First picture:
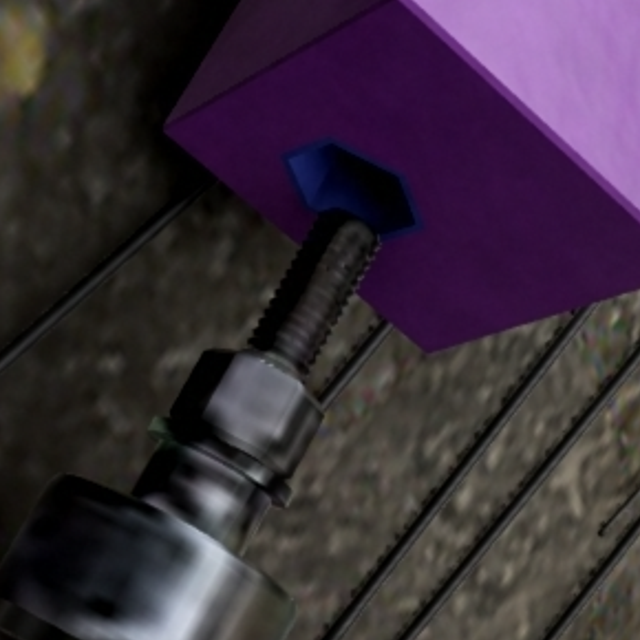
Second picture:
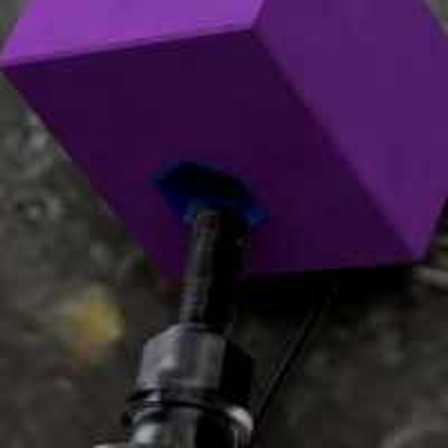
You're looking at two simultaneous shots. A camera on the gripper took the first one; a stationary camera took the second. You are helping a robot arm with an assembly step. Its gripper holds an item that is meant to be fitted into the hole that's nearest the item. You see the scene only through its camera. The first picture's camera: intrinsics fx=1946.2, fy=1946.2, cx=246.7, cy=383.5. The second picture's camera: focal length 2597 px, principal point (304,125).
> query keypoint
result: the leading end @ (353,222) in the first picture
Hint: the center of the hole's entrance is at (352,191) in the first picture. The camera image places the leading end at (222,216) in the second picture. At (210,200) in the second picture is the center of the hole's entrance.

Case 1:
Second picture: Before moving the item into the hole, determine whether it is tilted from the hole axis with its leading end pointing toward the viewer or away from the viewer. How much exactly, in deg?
Toward, 6°
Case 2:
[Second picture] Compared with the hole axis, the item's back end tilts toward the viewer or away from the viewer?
Away
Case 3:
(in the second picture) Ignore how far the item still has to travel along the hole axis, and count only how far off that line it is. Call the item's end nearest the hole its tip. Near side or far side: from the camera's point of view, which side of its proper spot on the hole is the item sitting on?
Near side
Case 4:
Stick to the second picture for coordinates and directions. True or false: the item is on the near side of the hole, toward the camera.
True
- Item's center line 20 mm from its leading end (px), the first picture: (263,384)
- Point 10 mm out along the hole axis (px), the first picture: (312,264)
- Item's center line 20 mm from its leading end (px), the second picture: (198,354)
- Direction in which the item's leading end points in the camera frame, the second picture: [0.14, -0.86, 0.50]
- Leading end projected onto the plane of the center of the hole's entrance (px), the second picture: (228,204)
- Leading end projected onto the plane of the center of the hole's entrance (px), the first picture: (361,207)
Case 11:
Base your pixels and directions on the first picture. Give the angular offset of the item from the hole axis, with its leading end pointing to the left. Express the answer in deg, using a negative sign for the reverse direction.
0
